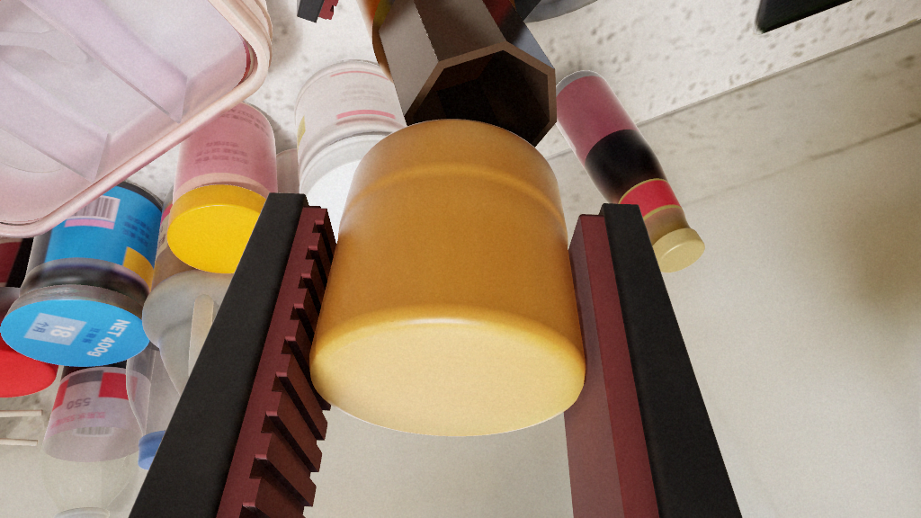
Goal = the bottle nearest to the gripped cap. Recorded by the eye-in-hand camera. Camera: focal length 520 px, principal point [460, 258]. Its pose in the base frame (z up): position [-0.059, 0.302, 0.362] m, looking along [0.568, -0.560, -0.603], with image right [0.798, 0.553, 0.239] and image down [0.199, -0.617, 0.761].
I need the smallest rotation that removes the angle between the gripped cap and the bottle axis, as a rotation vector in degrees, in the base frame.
[-9, 12, 0]
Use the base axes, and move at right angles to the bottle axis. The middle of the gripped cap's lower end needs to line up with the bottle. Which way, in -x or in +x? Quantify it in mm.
5.1 mm +x
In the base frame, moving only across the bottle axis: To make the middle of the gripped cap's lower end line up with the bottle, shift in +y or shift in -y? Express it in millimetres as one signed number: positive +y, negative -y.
8.0
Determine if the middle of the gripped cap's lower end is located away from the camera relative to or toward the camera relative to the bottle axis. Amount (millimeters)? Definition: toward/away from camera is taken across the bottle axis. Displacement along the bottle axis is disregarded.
1.0 mm away
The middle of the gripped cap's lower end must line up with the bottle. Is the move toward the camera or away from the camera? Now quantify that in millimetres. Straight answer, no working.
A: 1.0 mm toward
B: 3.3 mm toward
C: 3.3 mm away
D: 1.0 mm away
A
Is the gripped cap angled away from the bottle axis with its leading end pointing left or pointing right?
Right
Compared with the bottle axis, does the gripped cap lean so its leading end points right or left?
Right
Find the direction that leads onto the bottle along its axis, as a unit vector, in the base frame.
[0.00, 0.00, -1.00]
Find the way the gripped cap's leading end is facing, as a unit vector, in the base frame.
[0.22, 0.15, -0.96]
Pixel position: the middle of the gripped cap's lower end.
[455, 202]
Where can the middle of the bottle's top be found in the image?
[484, 120]
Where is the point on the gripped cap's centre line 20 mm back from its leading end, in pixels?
[450, 308]
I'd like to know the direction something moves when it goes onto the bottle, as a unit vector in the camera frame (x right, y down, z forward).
[-0.24, -0.76, 0.60]
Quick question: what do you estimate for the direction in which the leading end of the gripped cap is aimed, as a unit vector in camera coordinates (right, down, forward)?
[0.02, -0.78, 0.62]
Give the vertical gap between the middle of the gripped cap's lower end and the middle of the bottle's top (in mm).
14.8
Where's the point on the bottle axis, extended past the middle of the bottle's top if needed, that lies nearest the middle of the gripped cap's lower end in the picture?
[509, 176]
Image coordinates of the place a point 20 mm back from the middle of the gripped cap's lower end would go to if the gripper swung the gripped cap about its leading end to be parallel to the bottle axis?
[489, 304]
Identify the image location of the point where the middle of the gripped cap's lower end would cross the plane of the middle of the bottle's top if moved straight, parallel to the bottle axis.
[435, 144]
